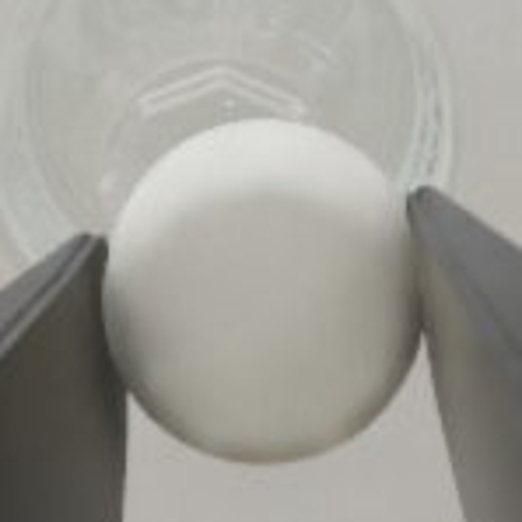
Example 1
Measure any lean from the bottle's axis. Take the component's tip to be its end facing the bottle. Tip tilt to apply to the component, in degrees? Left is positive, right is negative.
+2.5°
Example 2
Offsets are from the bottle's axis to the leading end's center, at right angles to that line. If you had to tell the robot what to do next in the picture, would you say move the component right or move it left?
I'd say move it left.
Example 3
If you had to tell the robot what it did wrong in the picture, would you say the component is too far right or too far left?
I'd say it's too far right.
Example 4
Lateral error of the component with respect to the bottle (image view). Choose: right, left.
Right
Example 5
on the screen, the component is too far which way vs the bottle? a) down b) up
a
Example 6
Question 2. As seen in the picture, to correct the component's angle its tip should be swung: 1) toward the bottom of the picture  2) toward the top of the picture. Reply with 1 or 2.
1
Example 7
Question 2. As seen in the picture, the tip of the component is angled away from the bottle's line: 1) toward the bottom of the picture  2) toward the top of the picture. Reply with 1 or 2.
2
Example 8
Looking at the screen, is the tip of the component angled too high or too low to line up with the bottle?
Too high
